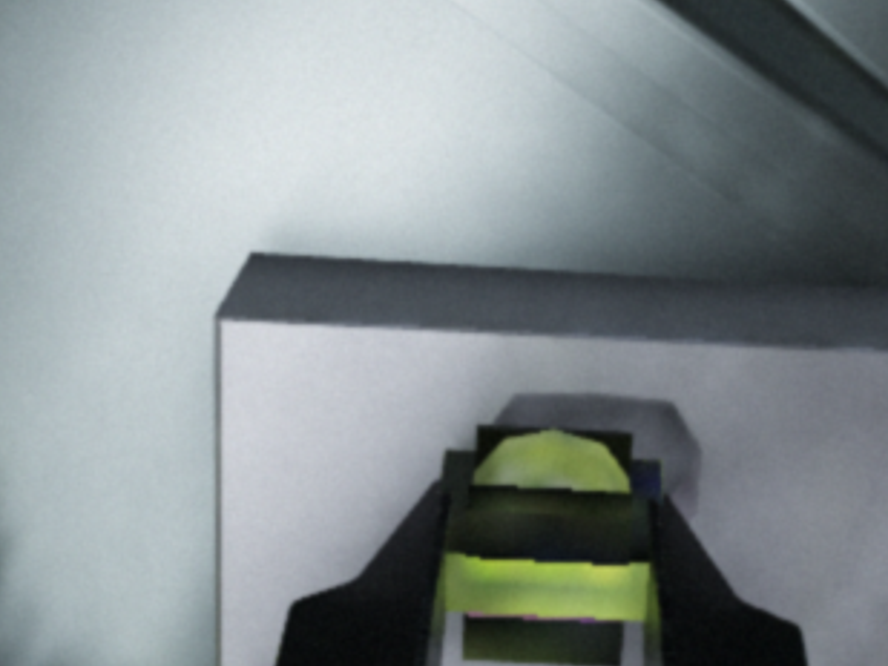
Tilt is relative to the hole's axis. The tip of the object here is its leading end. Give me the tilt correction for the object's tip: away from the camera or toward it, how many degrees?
Away from the camera, 10°

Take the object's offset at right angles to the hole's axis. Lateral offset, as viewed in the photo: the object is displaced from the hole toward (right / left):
Left

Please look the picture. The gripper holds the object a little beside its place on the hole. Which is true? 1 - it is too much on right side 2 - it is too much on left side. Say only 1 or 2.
2
